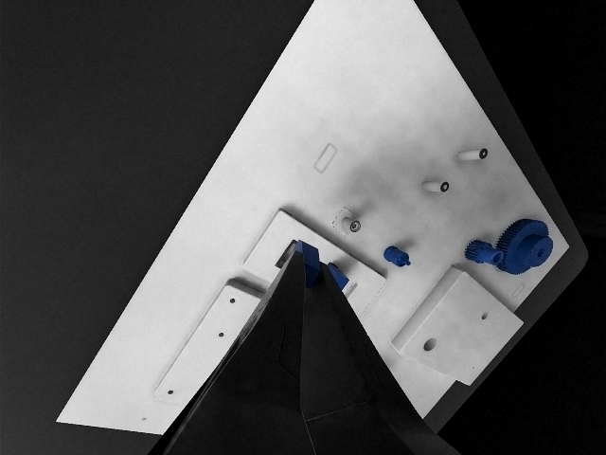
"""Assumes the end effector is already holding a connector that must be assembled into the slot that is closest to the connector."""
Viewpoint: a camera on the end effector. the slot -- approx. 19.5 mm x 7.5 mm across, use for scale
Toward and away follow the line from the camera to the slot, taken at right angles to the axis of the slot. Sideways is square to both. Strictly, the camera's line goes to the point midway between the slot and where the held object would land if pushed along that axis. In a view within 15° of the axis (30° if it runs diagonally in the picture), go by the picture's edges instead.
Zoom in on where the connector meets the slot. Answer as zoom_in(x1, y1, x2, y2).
zoom_in(230, 150, 370, 290)
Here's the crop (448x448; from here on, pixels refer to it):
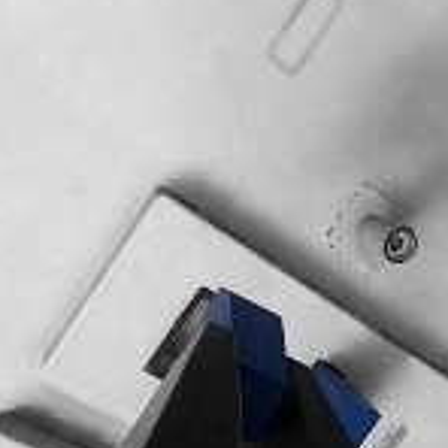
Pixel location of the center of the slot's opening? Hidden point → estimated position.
(192, 338)
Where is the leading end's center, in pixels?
(212, 338)
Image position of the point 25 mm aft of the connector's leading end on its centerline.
(243, 400)
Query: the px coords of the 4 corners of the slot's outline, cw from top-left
(203, 296), (229, 312), (182, 379), (155, 365)
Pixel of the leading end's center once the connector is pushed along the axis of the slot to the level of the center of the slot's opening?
(185, 283)
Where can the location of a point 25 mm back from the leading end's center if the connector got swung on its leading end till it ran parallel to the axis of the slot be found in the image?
(248, 412)
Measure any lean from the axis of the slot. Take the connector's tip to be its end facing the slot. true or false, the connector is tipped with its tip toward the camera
false
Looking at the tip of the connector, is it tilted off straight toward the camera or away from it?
Away
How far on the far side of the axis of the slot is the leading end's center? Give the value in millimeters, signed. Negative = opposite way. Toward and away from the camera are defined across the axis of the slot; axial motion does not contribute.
-13.2
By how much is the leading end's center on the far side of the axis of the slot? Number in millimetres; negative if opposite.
-13.2
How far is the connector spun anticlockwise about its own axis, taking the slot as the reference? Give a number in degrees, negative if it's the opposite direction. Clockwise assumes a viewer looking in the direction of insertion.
+5.3
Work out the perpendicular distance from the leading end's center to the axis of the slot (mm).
13.7 mm
